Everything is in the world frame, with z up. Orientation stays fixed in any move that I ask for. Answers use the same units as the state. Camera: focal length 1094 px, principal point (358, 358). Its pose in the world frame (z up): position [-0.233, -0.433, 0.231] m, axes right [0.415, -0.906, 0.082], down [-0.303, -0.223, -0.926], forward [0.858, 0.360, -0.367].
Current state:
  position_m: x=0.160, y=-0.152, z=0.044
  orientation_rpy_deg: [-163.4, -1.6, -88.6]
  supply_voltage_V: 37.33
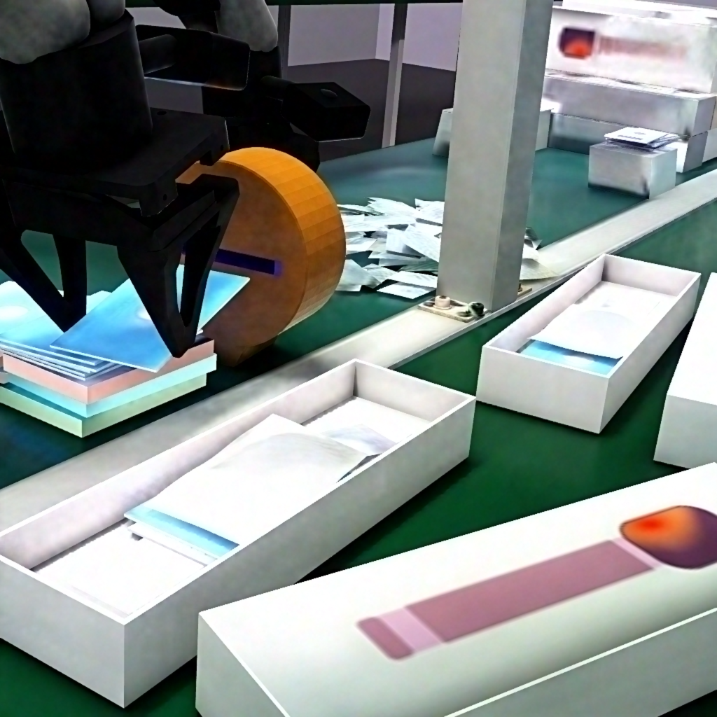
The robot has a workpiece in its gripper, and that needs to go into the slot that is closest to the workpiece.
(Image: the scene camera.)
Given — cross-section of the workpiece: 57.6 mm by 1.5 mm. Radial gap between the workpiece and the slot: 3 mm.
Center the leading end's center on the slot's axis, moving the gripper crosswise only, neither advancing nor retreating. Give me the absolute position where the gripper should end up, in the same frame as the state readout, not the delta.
x=0.160, y=-0.148, z=0.044
